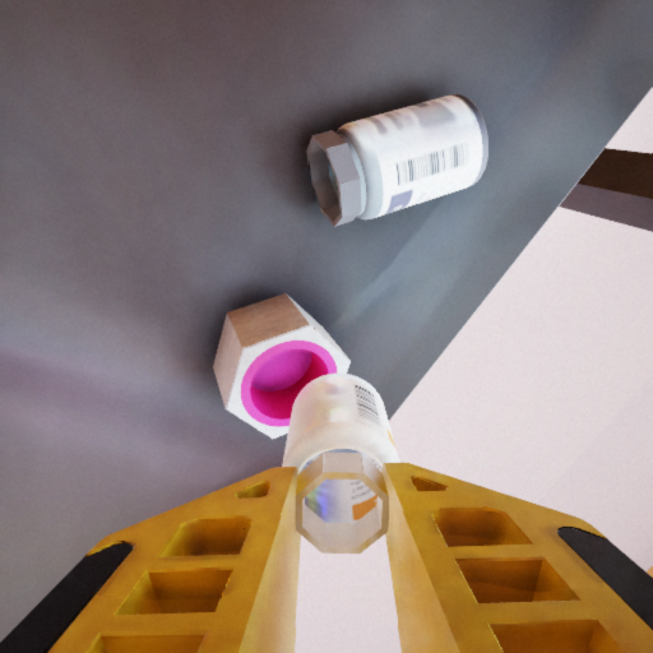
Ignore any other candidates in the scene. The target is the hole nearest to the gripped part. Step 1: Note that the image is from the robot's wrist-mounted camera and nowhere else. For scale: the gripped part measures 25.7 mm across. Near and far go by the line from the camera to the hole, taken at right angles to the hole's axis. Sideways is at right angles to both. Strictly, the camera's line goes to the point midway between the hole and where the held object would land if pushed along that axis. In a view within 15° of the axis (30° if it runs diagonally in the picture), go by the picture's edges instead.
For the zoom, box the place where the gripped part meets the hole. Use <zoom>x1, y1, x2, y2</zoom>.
<zoom>160, 220, 490, 550</zoom>
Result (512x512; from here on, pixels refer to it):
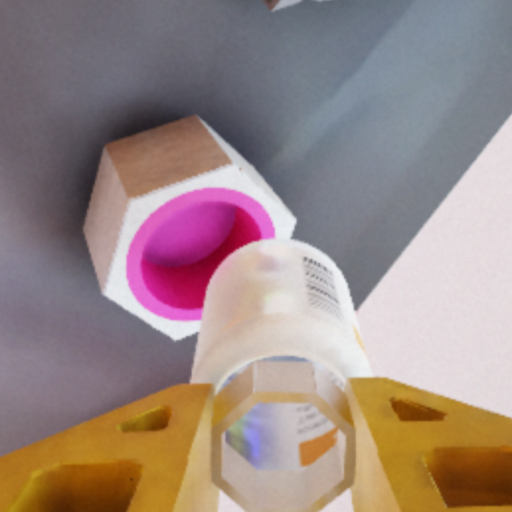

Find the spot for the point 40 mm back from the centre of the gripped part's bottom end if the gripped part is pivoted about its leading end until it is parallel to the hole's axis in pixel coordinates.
(392, 482)

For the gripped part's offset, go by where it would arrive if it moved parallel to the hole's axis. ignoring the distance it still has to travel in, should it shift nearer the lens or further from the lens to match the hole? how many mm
further from the lens, 5.9 mm

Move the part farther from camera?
Yes

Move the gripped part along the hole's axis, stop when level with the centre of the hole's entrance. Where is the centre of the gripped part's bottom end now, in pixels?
(223, 219)

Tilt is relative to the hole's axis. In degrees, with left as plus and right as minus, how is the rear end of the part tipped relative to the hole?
+14°

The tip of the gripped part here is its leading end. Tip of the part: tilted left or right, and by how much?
Right by 14°

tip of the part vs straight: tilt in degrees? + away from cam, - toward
+20°

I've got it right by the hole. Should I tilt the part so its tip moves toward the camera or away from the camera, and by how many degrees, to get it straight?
Tip toward the camera, 20°

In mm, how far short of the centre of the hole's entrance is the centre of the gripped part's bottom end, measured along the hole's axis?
30.8 mm

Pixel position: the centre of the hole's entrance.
(203, 257)

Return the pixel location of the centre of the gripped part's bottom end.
(277, 303)
